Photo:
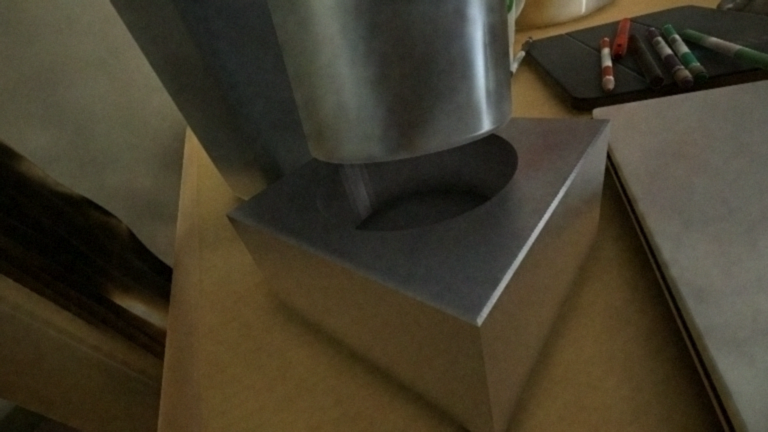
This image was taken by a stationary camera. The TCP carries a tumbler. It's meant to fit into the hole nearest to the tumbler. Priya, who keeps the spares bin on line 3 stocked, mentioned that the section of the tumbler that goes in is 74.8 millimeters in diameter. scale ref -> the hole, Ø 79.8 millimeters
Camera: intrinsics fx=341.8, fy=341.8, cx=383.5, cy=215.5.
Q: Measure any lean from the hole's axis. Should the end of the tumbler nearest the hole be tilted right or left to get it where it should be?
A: right
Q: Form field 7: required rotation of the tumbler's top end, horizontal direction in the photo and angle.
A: Left, 3°
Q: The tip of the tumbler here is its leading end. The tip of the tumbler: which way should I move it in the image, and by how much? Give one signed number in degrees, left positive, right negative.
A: -3°
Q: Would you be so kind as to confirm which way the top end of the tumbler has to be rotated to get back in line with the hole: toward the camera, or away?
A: Toward
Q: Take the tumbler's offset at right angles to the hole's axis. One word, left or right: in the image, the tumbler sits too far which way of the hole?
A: right
